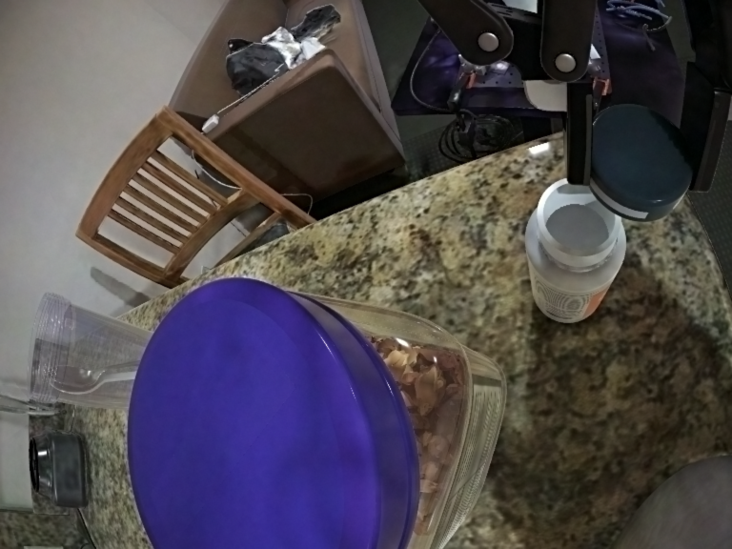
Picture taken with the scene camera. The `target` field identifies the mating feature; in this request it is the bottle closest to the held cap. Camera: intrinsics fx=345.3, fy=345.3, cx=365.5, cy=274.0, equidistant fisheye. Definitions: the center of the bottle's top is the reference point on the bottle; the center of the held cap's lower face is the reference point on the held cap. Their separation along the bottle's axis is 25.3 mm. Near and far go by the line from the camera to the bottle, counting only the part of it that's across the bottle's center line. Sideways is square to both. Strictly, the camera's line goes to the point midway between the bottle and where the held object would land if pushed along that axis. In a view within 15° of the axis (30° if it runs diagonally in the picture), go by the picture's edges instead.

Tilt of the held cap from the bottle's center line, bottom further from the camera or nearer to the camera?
further
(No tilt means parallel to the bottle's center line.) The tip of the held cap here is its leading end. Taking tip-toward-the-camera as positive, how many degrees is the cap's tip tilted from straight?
-3.1 degrees
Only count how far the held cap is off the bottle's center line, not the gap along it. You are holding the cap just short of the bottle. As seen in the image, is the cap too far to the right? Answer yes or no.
Yes
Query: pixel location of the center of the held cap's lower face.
(633, 170)
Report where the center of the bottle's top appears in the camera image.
(579, 214)
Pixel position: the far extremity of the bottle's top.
(588, 178)
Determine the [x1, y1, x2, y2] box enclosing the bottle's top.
[537, 177, 620, 256]
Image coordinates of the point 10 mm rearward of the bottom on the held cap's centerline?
(639, 154)
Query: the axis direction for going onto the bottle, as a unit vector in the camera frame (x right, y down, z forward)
[0.48, 0.31, 0.82]
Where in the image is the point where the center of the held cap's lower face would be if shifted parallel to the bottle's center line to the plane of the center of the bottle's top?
(623, 206)
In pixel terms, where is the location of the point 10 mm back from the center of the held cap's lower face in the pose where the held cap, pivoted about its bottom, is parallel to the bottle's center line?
(638, 153)
